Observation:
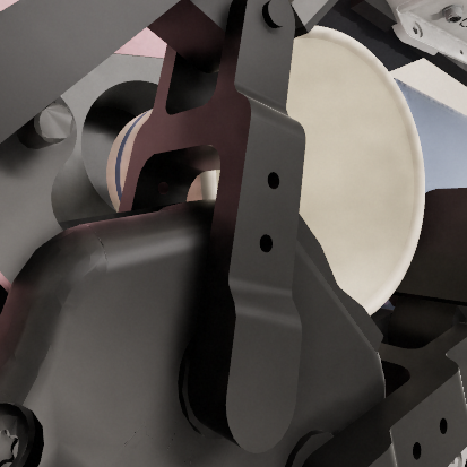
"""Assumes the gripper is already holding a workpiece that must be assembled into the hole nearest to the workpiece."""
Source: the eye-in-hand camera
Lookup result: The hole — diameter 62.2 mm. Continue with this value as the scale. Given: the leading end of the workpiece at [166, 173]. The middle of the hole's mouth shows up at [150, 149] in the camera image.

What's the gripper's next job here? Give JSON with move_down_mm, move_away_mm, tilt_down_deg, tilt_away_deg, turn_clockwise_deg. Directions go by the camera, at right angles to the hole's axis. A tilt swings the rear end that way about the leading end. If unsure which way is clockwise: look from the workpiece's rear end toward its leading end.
{"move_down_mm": -11.8, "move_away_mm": 4.0, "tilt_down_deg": -9, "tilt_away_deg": 7, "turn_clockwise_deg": 0}
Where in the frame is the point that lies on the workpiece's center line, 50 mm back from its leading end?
[245, 172]
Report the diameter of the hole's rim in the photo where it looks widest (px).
147 px
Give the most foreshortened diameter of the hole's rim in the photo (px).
123 px
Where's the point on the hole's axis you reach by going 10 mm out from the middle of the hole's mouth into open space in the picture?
[162, 143]
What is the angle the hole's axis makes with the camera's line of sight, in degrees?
33 degrees
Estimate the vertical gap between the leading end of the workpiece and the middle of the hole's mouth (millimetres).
10.4 mm
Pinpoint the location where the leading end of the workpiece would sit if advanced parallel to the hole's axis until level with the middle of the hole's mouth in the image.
[153, 178]
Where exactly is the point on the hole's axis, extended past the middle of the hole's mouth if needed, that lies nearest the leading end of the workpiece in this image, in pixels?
[162, 143]
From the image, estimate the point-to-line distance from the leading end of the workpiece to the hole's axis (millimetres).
12.4 mm
